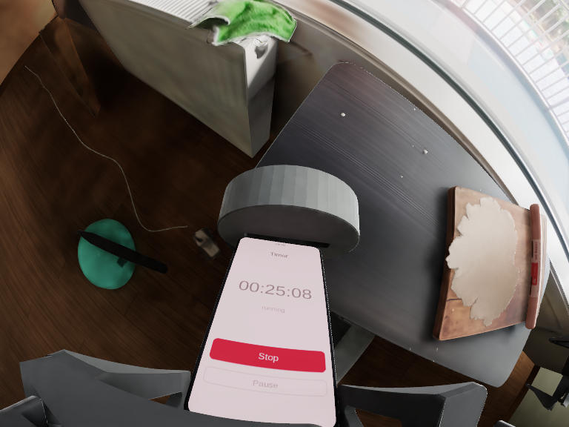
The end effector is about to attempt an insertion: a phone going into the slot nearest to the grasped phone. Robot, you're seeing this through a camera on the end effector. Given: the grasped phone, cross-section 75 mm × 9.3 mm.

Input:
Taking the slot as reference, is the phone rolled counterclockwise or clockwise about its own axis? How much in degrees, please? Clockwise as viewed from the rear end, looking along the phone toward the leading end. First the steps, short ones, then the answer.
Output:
Across its leading end, its midline runs from (243, 239) to (315, 249)
Matched to the slot, that would run from (243, 238) to (315, 250)
So it's rolled about 1° counterclockwise
Answer: Counterclockwise, 1 degree

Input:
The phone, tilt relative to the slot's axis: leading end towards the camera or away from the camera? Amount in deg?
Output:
Away, 35 degrees

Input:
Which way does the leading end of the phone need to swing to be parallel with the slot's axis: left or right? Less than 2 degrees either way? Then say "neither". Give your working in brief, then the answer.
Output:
Leading end at (279, 244)
50 mm back along its center line: (275, 282)
If it were straight, that would be at (274, 299)
The difference has a component of 0.6 px right
At about 1.26 px/mm, that's 0.6 / 1.26 = 0.5 mm
Its rear end leans asin(0.5 / 50) = 1° that way, so its leading end points left
Answer: neither

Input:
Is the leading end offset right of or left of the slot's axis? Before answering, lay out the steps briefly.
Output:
Leading end at (279, 244), slot at (287, 241)
Gap along the axis ≈ 3.8 mm
Pushed straight in, it lands at (280, 241)
Its miss has a component of 7.2 px left
Scale that way ≈ 1.1 px/mm
Offset = 7.2 / 1.1 = 6.5 mm
Answer: Left
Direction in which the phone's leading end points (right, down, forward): [0.04, -0.45, 0.89]
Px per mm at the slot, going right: 1.1
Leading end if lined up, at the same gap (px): (287, 244)
